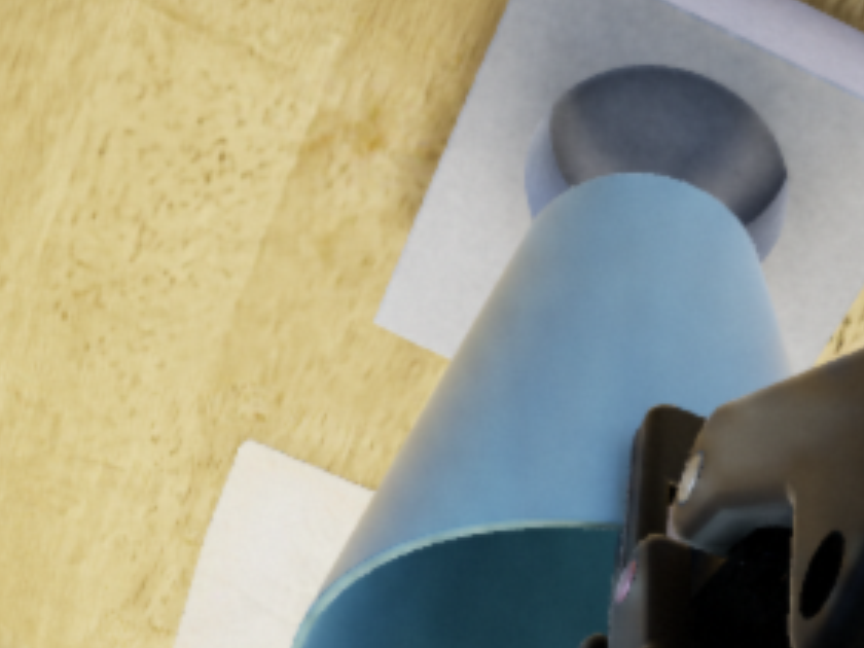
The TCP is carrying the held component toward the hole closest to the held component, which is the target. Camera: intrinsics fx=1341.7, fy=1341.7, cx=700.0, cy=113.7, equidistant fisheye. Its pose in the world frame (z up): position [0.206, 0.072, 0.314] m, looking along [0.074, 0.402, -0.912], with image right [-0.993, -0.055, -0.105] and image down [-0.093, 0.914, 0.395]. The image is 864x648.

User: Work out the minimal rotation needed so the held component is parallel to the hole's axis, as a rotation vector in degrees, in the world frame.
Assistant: [1, 5, 0]

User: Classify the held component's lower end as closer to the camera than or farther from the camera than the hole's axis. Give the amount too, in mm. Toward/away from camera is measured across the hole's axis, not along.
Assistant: 9.8 mm farther

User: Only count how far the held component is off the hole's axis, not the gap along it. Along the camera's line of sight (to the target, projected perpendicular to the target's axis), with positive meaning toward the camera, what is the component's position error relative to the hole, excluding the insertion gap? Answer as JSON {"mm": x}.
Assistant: {"mm": -9.8}

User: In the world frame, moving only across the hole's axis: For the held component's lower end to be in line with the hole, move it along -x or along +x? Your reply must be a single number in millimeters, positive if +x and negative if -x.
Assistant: -0.1

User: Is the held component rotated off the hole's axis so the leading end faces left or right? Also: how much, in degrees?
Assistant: 5° left

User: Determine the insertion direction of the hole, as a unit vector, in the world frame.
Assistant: [0.00, 0.00, -1.00]
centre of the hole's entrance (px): (655, 189)
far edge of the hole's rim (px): (623, 297)
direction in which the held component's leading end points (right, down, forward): [0.02, -0.42, 0.91]
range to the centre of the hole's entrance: 30.7 cm
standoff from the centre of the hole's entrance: 22.4 mm
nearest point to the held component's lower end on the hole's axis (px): (640, 236)
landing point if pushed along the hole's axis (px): (652, 227)
